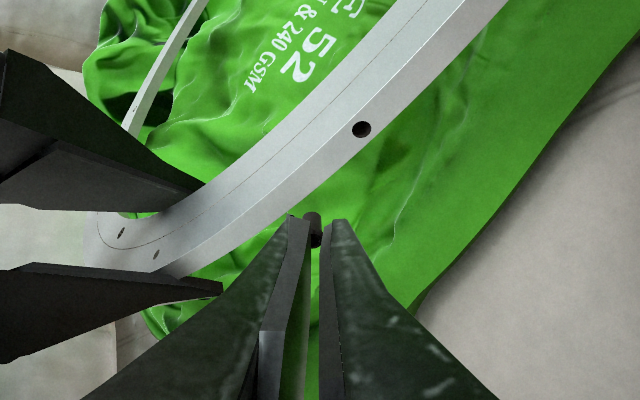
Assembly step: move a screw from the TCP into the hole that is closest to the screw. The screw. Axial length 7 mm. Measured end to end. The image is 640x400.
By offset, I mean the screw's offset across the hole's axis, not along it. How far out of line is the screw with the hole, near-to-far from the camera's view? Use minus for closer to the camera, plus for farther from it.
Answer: +9 mm

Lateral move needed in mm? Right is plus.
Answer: 15 mm

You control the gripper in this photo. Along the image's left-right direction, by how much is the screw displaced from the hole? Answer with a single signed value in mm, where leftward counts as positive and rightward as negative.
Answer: +15 mm

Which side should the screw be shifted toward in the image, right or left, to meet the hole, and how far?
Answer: Right, 15 mm

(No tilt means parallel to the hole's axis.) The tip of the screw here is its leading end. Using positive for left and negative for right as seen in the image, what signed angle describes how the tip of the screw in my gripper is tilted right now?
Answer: -3°

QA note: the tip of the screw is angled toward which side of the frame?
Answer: Right
